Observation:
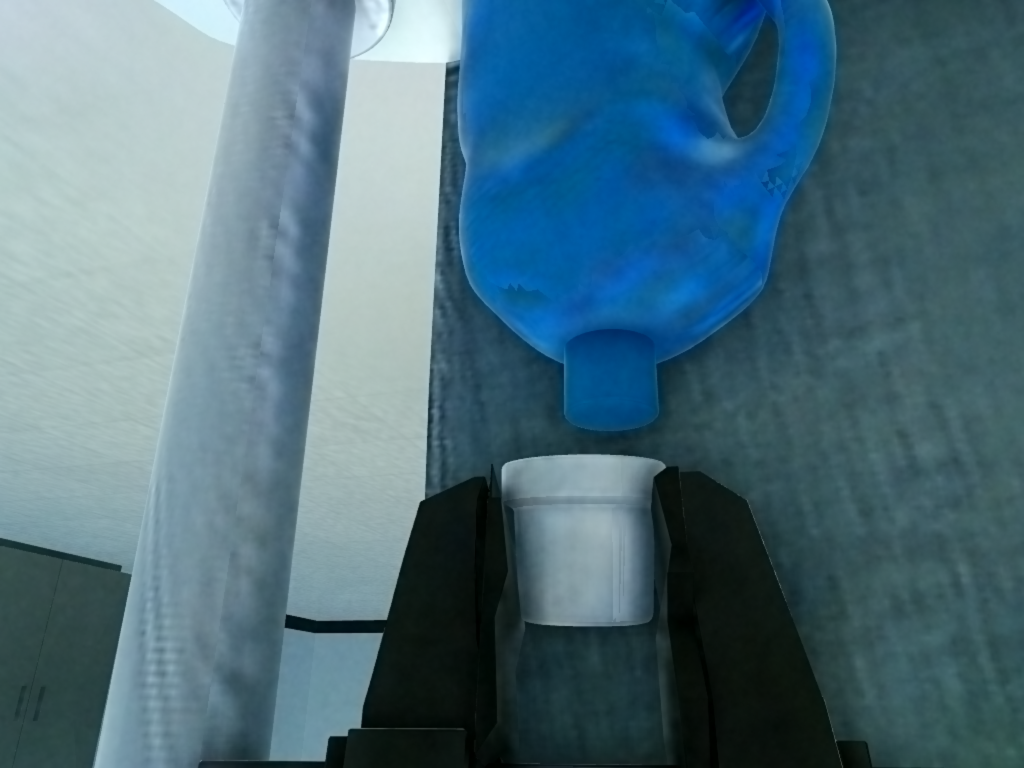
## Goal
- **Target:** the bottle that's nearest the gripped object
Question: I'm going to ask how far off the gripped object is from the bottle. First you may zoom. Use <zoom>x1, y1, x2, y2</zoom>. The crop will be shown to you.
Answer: <zoom>220, 290, 650, 720</zoom>
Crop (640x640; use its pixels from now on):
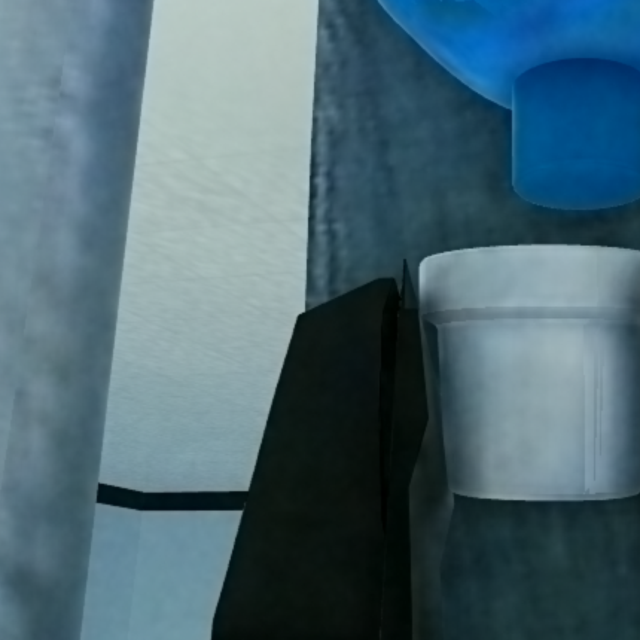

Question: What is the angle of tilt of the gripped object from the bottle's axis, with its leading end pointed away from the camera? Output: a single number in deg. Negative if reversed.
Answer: -10

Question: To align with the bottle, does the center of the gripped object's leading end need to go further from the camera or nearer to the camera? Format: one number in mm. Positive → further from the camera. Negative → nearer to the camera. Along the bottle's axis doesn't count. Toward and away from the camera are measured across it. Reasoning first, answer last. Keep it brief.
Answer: Leading end at (540, 260), bottle at (582, 188)
Gap along the axis ≈ 9.4 mm
Pushed straight on, it lands at (539, 177)
Its miss has a component of 11.6 px nearer to the camera
Scale that way ≈ 3.21 px/mm
Offset = 11.6 / 3.21 = 3.6 mm
So: 3.6

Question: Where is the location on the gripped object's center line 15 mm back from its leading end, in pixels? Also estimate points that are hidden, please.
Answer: (543, 406)

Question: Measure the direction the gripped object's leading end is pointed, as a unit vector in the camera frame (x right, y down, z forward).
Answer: [0.00, -0.97, 0.23]

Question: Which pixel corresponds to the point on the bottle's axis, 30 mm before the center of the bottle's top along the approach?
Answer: (590, 466)

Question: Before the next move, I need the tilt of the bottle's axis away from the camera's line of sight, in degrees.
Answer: 70

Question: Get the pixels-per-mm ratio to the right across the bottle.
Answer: 9.1

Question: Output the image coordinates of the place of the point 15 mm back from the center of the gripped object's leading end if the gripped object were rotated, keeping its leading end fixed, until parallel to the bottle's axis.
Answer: (542, 404)

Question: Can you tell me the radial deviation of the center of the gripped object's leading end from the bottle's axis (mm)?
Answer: 5.9
